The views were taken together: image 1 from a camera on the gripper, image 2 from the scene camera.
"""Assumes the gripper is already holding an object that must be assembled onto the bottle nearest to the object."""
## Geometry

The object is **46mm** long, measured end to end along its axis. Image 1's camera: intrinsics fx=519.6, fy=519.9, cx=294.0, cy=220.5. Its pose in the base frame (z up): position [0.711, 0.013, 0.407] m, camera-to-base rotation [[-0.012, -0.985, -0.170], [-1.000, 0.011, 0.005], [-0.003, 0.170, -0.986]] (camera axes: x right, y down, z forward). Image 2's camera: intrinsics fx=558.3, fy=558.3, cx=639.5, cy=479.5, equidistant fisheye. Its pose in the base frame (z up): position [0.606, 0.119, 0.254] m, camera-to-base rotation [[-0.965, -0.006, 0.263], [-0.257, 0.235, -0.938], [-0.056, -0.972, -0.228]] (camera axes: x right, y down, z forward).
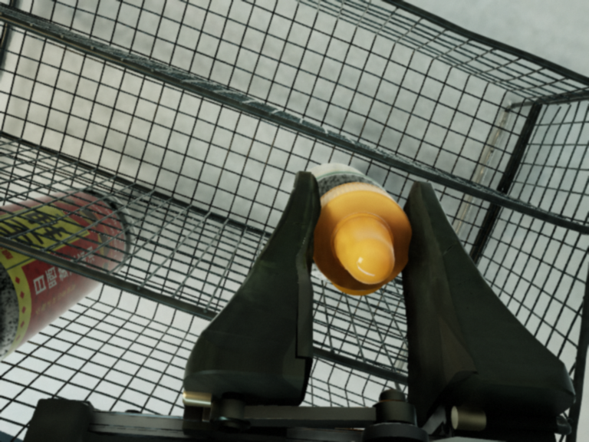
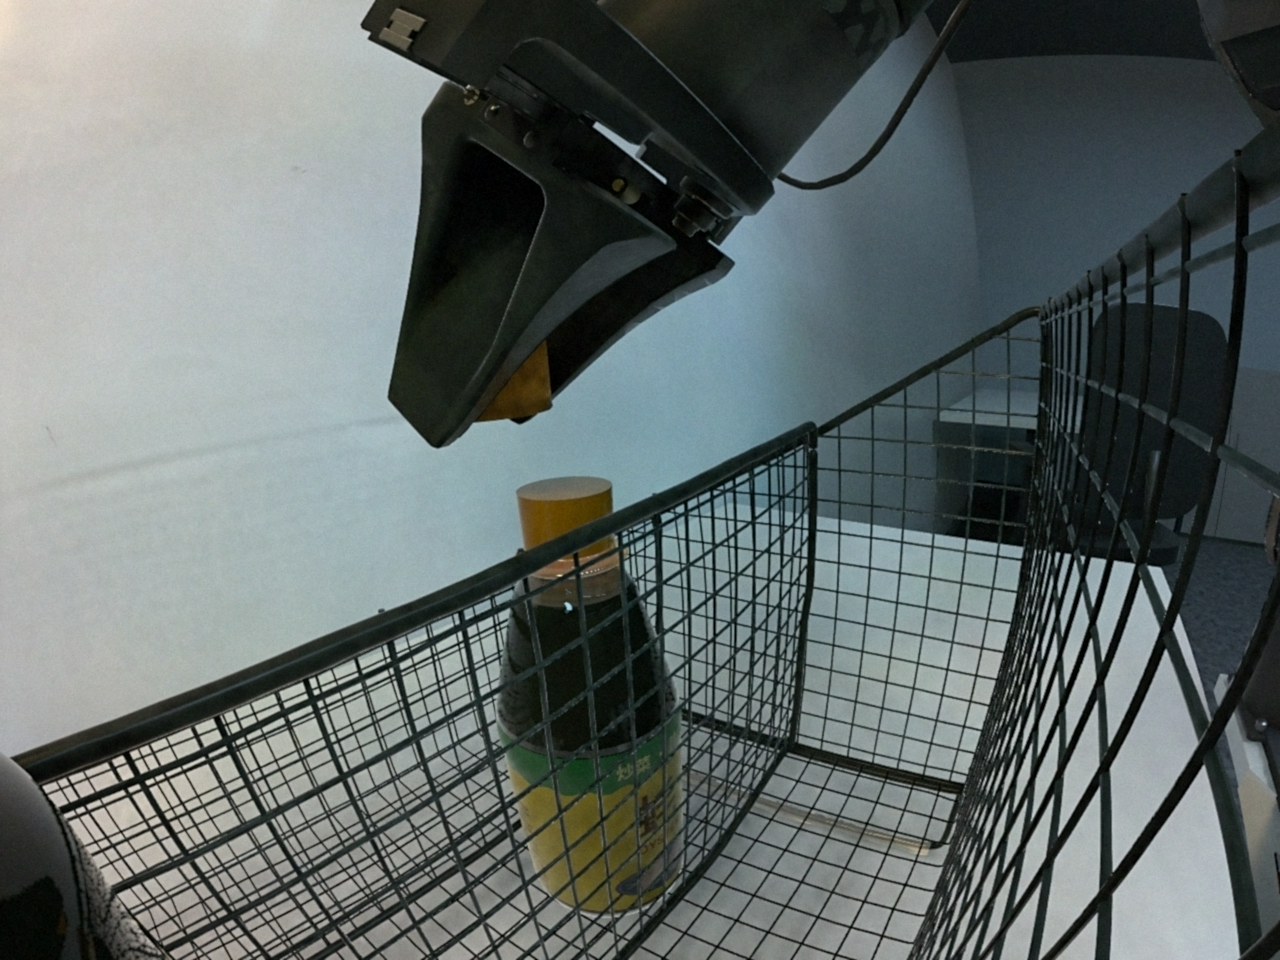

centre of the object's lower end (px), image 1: (355, 229)
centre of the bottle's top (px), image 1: (359, 263)
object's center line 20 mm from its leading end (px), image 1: (361, 242)
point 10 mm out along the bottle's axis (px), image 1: (362, 270)
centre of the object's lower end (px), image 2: (494, 413)
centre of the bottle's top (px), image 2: (563, 487)
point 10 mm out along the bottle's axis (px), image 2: (560, 449)
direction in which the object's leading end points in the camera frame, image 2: [0.06, 0.97, 0.25]
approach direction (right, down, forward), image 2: [0.06, 0.97, 0.23]
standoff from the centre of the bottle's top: 0.0203 m
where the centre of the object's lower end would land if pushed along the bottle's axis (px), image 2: (502, 489)
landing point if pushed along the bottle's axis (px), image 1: (349, 219)
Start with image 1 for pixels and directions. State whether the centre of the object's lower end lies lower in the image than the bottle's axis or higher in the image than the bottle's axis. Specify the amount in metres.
0.0164 m higher
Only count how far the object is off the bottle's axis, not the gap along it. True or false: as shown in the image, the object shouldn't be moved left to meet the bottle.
True
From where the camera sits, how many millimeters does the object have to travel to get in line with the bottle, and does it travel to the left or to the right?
3.9 mm, to the right
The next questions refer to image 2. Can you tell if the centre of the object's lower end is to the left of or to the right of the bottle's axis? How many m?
0.0163 m left
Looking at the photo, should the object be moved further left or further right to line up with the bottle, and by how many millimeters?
Further right, 16.3 mm
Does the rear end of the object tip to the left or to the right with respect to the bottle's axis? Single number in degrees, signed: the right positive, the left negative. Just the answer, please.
-0.7
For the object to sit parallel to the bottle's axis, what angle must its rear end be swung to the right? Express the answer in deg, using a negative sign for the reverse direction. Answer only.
0.7
